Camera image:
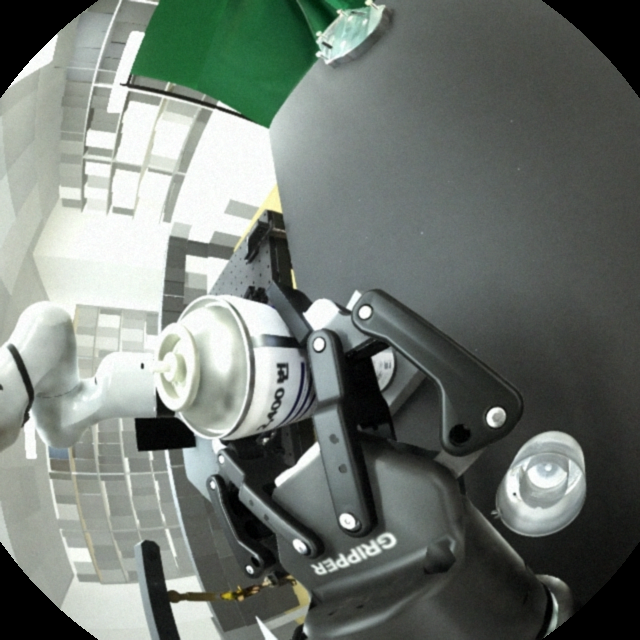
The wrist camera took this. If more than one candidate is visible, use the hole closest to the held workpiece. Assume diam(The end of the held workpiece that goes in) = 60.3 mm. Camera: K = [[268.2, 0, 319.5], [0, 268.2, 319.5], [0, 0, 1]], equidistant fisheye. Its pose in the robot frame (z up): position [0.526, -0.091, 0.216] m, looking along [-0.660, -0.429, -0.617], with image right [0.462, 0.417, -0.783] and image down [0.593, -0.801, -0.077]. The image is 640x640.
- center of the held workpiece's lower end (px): (363, 363)
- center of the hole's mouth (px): (370, 363)
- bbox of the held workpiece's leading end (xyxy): [335, 331, 394, 394]
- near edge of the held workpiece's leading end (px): (394, 361)
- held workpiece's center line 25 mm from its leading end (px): (352, 363)
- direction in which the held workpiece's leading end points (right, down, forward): [0.52, 0.12, 0.85]
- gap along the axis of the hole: 10.4 mm
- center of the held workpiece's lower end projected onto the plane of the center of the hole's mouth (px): (370, 362)
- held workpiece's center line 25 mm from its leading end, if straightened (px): (343, 364)
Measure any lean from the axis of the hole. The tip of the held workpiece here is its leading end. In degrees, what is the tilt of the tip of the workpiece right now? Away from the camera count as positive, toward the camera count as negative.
+21°
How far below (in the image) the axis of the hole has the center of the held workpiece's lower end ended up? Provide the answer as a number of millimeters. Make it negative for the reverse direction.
-0.4
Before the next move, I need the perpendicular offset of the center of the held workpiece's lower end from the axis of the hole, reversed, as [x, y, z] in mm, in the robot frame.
[-0.1, -0.6, 0.0]
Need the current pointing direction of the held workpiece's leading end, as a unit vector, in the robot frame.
[-0.25, -0.25, -0.94]
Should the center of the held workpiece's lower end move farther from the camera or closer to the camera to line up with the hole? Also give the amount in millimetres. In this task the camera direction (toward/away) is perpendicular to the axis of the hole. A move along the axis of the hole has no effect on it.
0.5 mm farther
